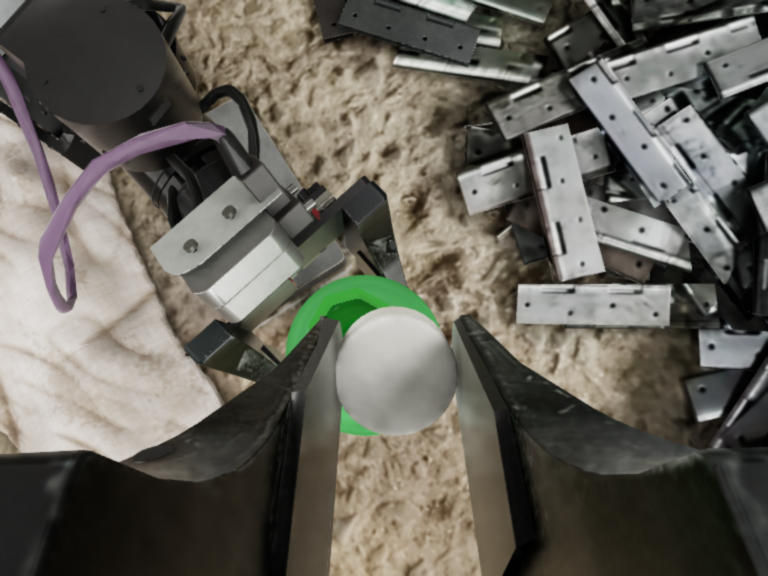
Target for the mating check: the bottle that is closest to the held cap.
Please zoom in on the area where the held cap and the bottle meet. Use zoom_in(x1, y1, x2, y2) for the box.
zoom_in(230, 240, 510, 520)
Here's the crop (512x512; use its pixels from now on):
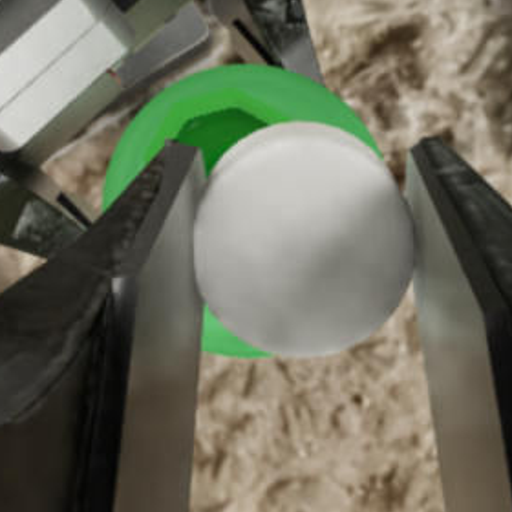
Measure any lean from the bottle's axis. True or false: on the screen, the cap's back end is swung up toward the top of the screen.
False
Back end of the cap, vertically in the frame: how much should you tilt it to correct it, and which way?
16.0°, up
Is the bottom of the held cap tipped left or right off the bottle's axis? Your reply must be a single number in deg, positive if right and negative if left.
-0.9
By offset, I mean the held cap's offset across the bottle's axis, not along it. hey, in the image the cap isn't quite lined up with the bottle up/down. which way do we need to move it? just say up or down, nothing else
up
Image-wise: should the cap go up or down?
Up
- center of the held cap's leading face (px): [300, 222]
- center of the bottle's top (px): [223, 165]
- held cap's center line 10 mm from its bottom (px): [302, 239]
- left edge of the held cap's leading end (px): [196, 223]
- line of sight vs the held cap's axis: 13.3°
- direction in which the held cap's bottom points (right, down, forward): [-0.01, -0.10, 0.99]
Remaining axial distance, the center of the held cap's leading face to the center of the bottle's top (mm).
Hard to tell when looking along the axis: about 0 to 16 mm. A side view would help.
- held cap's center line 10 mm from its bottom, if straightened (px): [300, 219]
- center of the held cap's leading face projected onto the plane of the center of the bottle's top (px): [299, 224]
